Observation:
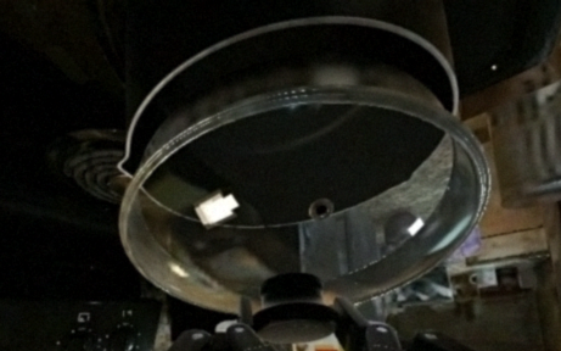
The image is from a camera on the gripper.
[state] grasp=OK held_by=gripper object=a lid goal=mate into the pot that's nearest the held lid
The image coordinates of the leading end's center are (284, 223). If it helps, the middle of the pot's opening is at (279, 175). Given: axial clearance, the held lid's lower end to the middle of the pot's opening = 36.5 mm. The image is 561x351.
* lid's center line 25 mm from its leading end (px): (287, 253)
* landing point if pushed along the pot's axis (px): (280, 174)
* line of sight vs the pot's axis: 61 degrees
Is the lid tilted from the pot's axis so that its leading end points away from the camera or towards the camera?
away
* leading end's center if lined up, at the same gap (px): (283, 223)
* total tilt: 19 degrees
